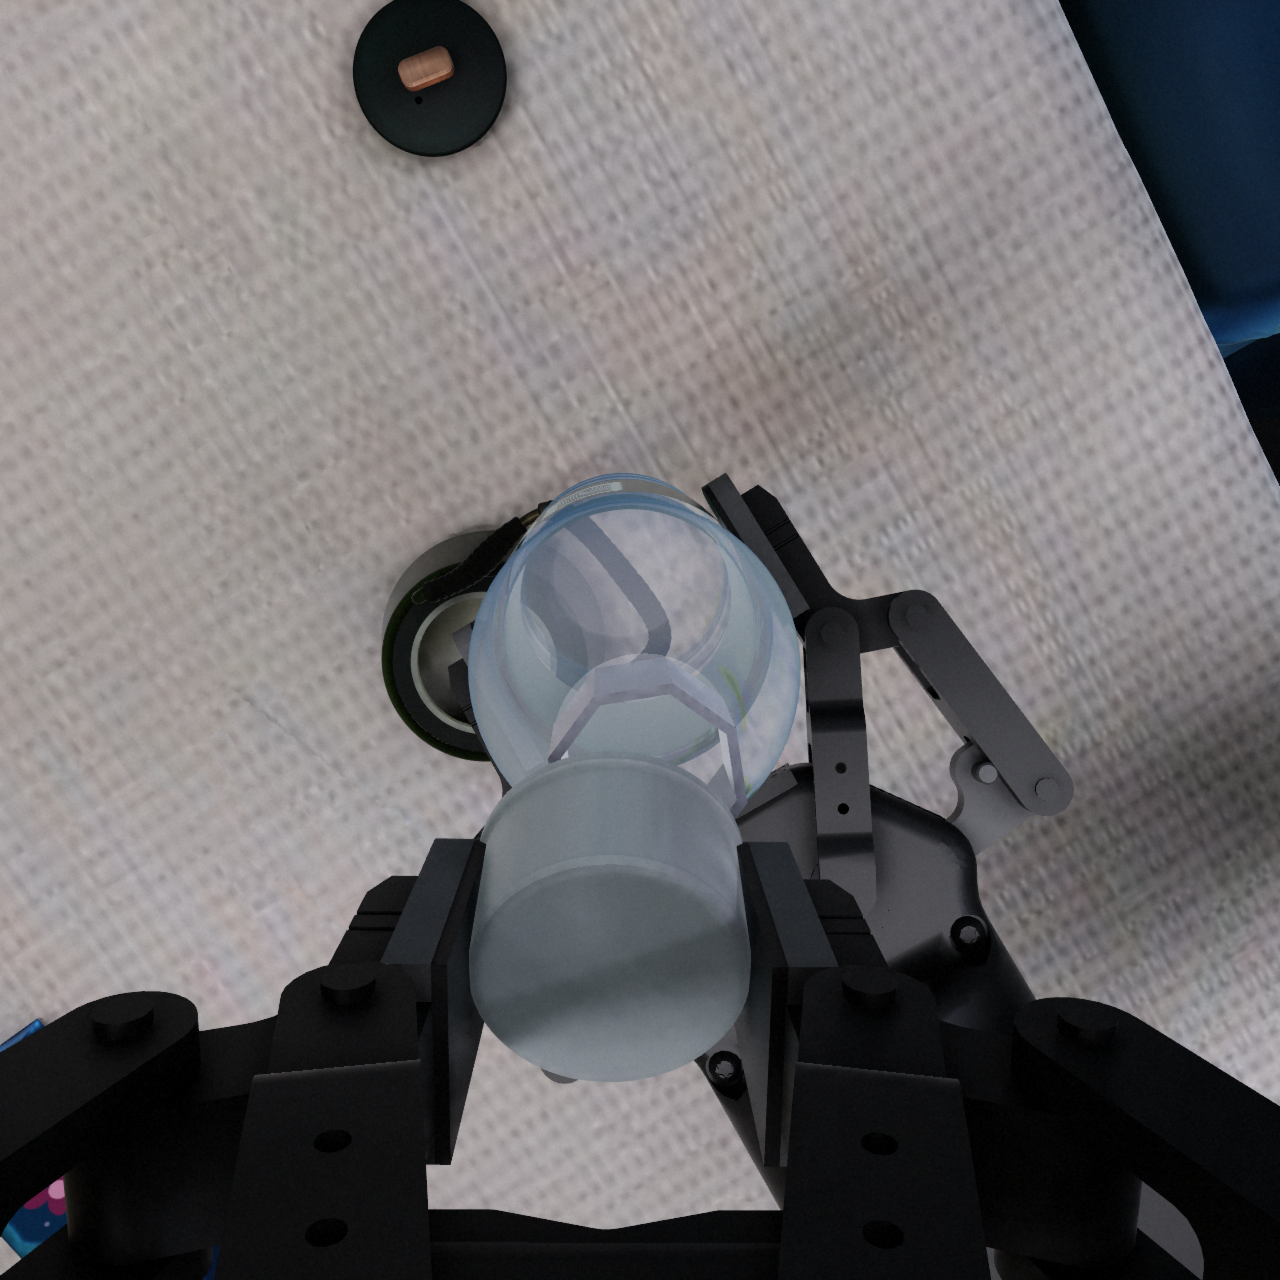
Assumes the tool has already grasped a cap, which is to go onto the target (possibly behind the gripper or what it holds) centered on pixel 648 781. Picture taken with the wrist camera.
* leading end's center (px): (611, 865)
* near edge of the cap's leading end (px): (603, 749)
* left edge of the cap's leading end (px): (478, 870)
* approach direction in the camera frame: [-0.03, -0.19, 0.98]
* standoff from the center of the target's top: 8 mm
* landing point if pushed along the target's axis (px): (611, 844)

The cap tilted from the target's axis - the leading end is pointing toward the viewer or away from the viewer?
toward

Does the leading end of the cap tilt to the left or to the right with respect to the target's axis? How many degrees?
right, 1 degree

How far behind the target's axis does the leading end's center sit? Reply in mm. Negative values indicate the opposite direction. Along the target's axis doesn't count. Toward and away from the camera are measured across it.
8
